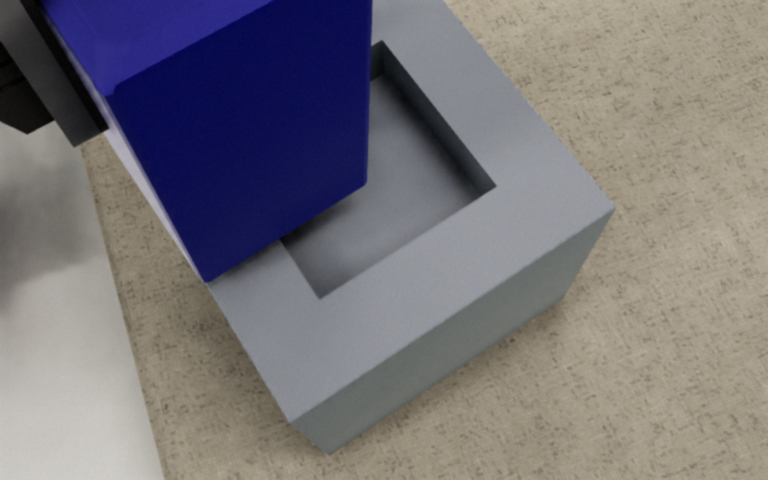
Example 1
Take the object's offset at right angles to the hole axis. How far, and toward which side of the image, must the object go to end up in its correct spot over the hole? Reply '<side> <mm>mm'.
right 25.6mm
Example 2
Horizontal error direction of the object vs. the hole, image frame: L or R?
L
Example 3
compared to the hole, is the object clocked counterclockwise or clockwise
counterclockwise
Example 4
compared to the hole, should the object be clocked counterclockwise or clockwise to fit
clockwise
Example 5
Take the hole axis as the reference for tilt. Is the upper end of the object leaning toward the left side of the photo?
No
